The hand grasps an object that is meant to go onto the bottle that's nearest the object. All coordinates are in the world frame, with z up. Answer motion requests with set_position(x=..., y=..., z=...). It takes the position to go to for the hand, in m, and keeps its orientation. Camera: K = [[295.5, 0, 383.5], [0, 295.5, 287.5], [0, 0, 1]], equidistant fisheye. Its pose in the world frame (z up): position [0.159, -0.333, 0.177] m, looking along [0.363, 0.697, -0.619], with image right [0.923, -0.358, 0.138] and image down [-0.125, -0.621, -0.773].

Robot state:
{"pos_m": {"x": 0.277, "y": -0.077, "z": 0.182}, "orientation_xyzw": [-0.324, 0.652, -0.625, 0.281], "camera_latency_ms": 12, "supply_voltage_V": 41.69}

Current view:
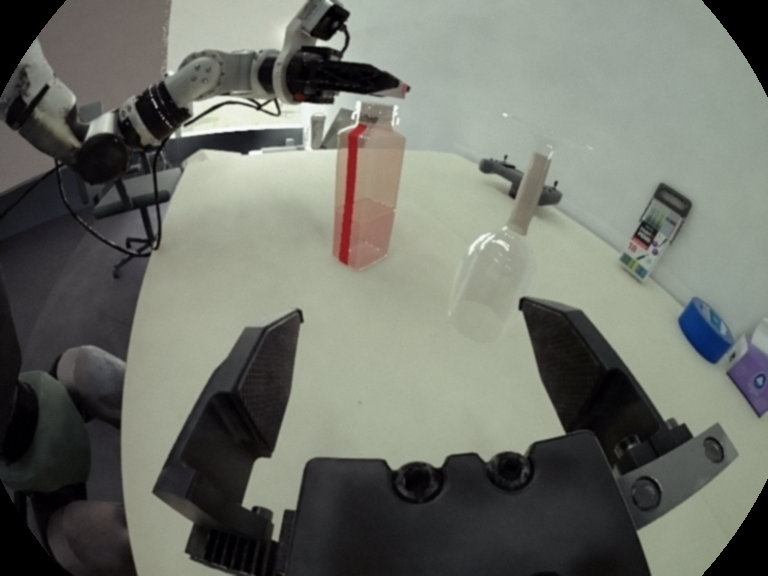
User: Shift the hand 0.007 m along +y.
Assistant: set_position(x=0.277, y=-0.070, z=0.182)
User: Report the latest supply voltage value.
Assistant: 41.69 V
